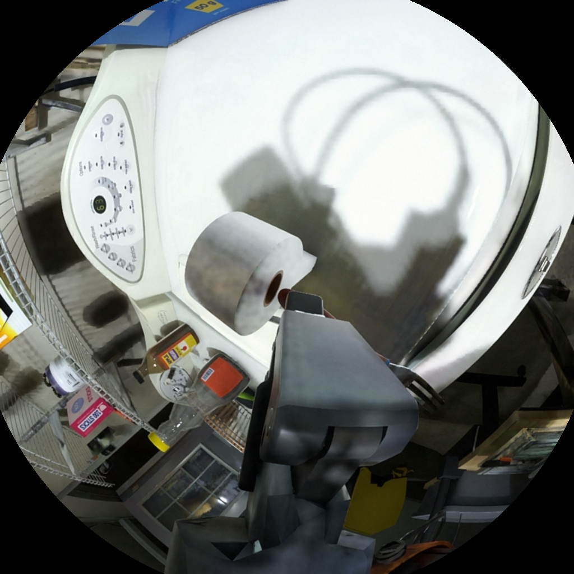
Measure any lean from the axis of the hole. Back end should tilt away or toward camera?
away
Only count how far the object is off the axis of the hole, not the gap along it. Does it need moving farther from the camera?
No.
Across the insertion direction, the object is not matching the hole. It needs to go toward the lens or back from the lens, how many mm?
Toward the lens, 8.8 mm.
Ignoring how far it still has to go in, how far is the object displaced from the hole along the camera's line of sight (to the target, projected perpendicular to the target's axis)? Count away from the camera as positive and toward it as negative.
+8.8 mm
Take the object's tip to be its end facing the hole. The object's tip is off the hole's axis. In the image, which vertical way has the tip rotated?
Up
